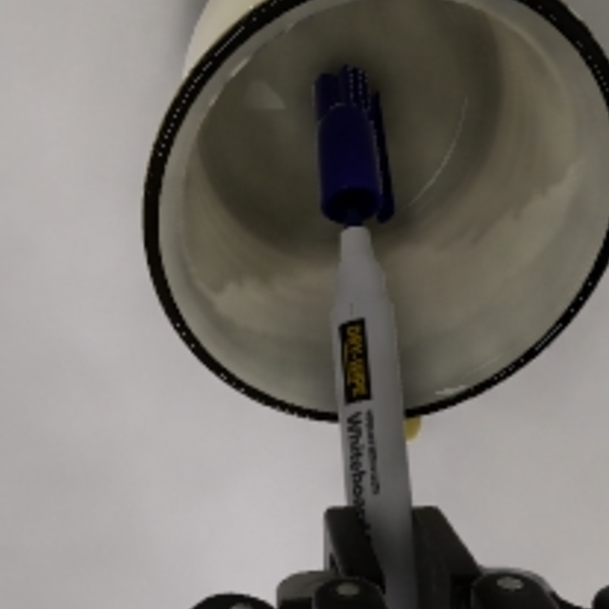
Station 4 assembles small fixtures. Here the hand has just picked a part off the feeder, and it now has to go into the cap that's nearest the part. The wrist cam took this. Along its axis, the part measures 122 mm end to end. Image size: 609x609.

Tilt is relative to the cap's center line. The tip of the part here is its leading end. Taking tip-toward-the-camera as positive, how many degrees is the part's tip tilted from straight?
2 degrees
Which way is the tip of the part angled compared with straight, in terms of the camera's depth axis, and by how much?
Toward the camera, 2°
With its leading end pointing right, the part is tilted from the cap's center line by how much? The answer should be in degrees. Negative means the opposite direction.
0
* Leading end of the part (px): [352, 208]
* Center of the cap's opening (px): [351, 205]
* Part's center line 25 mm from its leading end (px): [360, 297]
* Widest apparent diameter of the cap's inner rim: 53 px
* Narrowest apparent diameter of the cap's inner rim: 33 px
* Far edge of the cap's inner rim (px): [353, 221]
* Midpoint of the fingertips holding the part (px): [379, 546]
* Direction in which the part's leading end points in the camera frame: [-0.05, -0.96, 0.26]
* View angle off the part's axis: 56 degrees
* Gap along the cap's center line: 0.8 mm
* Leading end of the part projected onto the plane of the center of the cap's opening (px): [352, 205]
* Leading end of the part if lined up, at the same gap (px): [352, 208]
